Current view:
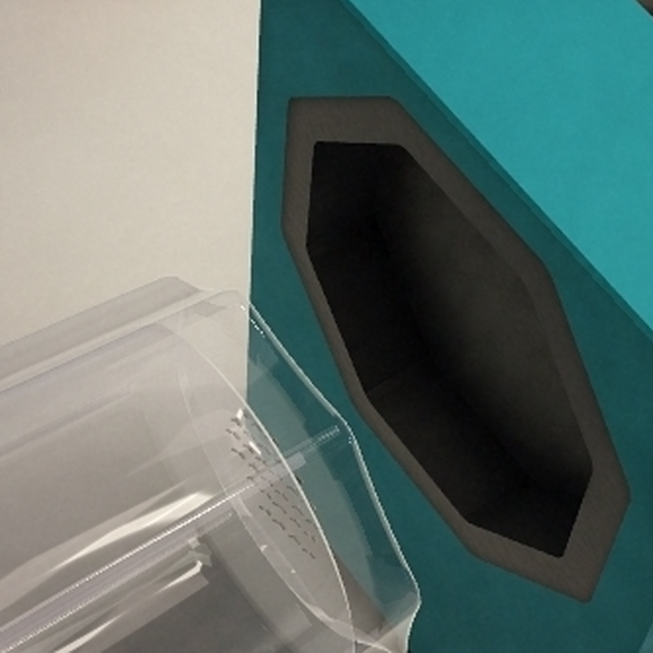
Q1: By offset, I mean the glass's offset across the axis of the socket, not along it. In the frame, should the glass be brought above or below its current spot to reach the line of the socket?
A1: Above
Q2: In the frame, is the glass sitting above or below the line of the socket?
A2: Below
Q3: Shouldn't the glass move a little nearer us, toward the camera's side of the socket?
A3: Yes
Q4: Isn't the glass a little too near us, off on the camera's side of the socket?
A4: No
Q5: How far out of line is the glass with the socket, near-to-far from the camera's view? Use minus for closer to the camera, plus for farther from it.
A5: +5 mm
